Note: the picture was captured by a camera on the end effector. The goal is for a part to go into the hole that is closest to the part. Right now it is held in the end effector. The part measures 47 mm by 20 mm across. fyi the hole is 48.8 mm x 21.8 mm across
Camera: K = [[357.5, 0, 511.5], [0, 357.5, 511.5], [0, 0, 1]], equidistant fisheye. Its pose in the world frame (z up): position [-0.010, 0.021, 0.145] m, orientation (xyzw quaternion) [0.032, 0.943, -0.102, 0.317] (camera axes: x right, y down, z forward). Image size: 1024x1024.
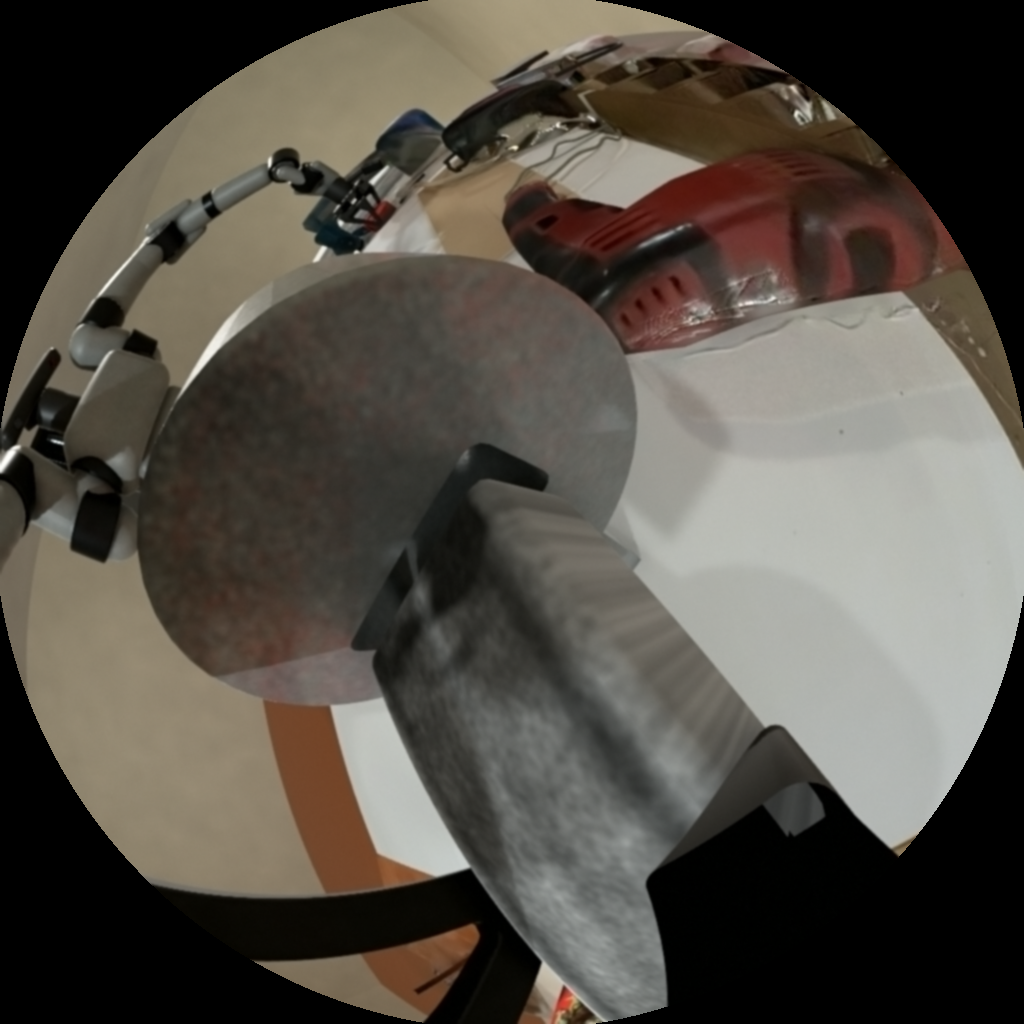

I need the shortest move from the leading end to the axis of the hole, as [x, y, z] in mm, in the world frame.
[0.0, 0.0, -0.5]
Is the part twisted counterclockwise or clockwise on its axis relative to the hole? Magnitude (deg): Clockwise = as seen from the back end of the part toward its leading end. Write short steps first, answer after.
Across its leading end, its midline runs from (404, 586) to (492, 584)
Matched to the hole, that would run from (407, 581) to (489, 588)
So it's rolled about 7° counterclockwise
Answer: 7° counterclockwise
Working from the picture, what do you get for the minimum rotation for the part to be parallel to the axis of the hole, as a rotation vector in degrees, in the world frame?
[-2, -2, 4]
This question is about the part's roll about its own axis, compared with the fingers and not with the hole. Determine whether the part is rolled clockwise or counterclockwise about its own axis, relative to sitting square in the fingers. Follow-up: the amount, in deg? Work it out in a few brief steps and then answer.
Across its leading end, its midline runs from (404, 586) to (492, 584)
Square in the fingers, that would run from (407, 581) to (489, 588)
So it's rolled about 7° counterclockwise
Answer: 7° counterclockwise
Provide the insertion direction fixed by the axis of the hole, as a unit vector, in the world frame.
[0.71, -0.70, 0.00]
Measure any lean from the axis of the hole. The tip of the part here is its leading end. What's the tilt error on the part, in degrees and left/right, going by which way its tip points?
5° right
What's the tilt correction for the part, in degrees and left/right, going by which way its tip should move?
5° left
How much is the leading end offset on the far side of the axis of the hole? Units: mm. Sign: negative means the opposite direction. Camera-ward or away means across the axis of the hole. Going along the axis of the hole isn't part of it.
-0.4
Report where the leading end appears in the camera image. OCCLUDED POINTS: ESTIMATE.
(452, 585)
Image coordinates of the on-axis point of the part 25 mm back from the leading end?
(526, 711)
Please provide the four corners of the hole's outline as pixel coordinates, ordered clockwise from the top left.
(474, 436), (554, 475), (428, 645), (346, 652)
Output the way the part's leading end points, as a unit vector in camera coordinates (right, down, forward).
[-0.50, -0.64, 0.59]
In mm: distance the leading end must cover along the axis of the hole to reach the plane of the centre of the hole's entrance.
4.2 mm
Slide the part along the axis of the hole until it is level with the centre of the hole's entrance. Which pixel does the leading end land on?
(441, 569)
